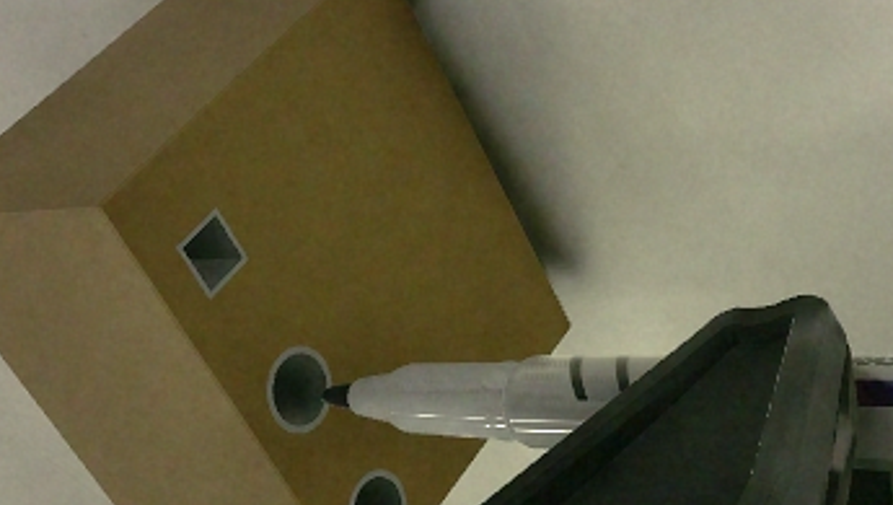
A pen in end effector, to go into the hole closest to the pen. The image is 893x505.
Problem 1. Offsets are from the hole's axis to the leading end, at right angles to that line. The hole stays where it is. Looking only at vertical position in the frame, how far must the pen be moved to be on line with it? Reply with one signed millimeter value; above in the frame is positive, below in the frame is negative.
+1 mm
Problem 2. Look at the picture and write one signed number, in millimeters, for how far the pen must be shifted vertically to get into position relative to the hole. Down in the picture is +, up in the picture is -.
-1 mm
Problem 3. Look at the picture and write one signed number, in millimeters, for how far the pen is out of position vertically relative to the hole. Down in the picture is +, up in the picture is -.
+1 mm
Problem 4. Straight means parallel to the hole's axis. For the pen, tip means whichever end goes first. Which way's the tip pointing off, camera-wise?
Away from the camera.
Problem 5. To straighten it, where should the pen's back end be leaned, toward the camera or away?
It should be leaned away from the camera.
